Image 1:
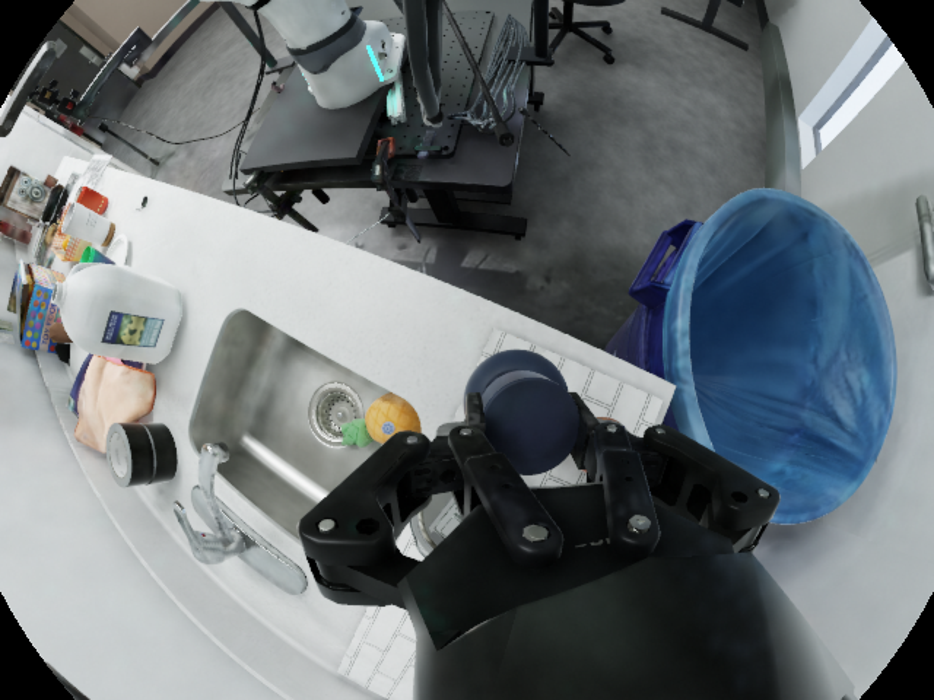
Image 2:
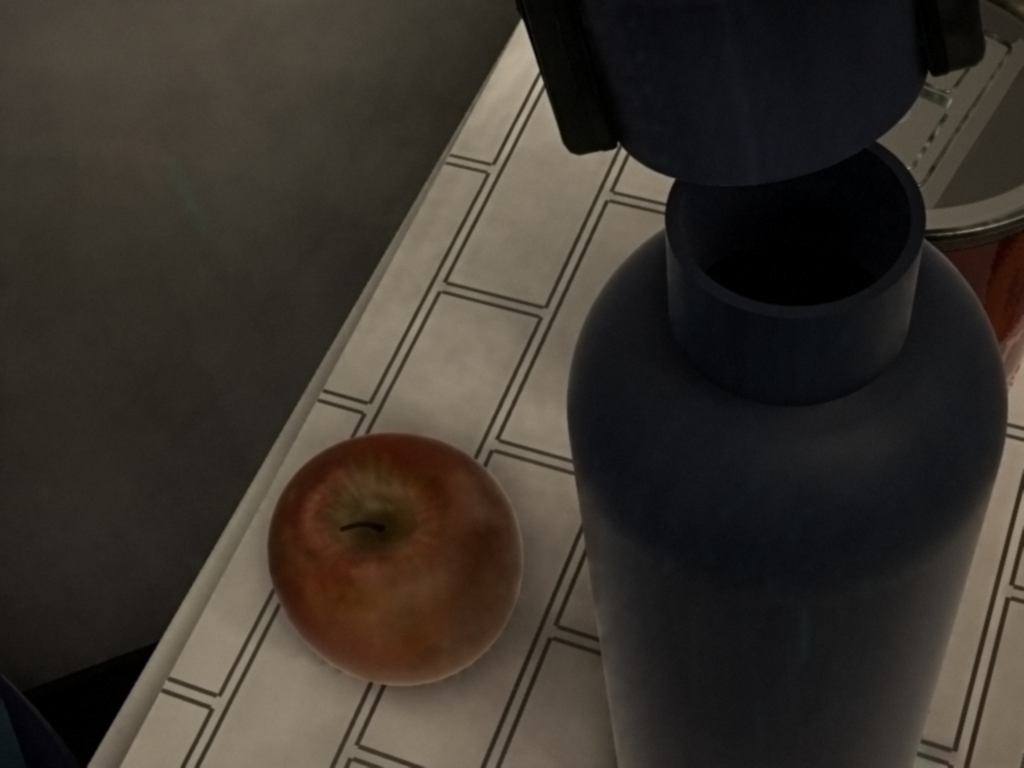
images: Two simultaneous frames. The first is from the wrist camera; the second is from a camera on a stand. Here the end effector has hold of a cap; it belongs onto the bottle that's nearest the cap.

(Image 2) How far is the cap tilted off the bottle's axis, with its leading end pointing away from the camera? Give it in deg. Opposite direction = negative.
-9
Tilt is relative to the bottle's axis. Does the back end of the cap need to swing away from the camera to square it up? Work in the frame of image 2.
No
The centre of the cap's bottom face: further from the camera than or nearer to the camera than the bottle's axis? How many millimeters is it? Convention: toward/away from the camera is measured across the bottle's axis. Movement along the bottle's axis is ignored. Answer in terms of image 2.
4.3 mm further
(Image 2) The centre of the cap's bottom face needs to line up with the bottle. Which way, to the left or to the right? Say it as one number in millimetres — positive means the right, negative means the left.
4.6
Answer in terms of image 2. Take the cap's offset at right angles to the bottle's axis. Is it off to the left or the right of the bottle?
left
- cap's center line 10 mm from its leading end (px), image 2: (753, 21)
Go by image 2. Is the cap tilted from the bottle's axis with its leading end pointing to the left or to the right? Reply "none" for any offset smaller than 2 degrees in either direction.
right
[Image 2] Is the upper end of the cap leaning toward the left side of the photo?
Yes
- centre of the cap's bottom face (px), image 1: (521, 413)
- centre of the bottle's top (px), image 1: (514, 402)
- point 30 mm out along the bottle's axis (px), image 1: (512, 403)
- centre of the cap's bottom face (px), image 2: (765, 84)
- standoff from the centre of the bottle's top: 21.2 mm
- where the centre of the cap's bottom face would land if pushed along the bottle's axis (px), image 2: (762, 190)
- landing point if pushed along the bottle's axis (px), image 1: (521, 412)
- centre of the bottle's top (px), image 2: (794, 214)
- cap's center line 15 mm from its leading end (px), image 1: (526, 421)
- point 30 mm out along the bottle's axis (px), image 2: (803, 60)
